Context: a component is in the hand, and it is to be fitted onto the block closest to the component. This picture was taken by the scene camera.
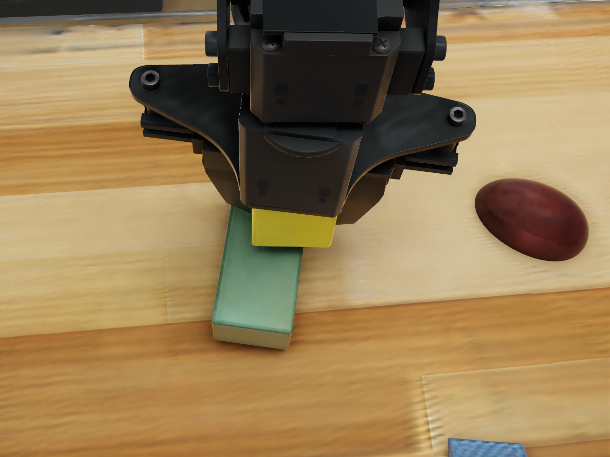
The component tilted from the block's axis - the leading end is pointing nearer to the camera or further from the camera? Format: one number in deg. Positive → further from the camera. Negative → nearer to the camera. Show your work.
If it were straight, the component would be seen about 21° from end-on
It's seen about 29° from end-on
Its upper end leans 29 - 21 = 8° further from the camera, so its leading end points nearer to the camera
=> -8
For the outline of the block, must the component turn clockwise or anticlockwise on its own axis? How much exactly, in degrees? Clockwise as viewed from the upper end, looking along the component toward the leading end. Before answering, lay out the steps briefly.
Across its leading end, its midline runs from [252, 211] to [329, 213]
Matched to the block, that would run from [252, 207] to [329, 217]
So it's rolled about 7° anticlockwise
=> 7° clockwise
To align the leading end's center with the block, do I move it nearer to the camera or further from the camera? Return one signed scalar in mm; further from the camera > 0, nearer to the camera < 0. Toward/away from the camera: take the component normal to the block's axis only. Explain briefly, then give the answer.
Leading end at [291, 212], block at [263, 249]
Gap along the axis ≈ 4.3 mm
Pushed straight on, it lands at [290, 216]
Its miss has a component of 35.4 px further from the camera
Scale that way ≈ 2.49 px/mm
Offset = 35.4 / 2.49 = 14.2 mm
=> -14.2
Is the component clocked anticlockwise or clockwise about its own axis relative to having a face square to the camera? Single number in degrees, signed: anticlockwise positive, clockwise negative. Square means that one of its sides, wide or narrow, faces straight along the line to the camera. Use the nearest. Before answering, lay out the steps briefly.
Across its leading end, its midline runs from [252, 211] to [329, 213]
Square to the camera, that would run from [252, 208] to [329, 217]
So it's rolled about 6° anticlockwise
=> 6
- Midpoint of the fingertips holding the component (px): [293, 187]
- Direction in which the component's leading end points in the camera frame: [-0.07, 0.47, 0.88]
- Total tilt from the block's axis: 8°
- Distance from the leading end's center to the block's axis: 16.7 mm
